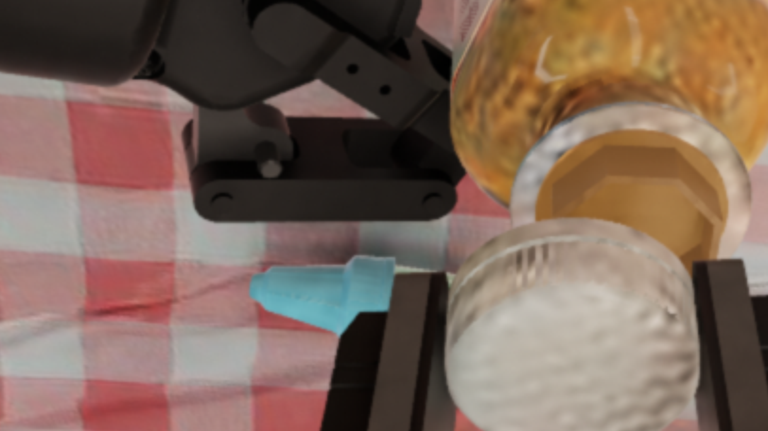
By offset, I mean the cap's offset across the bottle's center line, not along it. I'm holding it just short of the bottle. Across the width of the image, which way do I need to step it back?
To the right.
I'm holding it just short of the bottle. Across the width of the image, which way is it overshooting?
To the left.
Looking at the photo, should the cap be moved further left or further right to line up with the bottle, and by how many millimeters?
Further right, 10.5 mm
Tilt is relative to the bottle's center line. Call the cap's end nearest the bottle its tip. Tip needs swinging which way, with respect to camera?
Away from the camera.
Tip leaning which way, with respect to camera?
Toward the camera.
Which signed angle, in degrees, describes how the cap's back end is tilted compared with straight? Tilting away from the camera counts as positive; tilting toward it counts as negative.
+7°
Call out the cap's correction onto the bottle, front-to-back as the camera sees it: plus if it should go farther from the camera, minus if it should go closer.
+12.9 mm
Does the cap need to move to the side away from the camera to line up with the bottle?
Yes
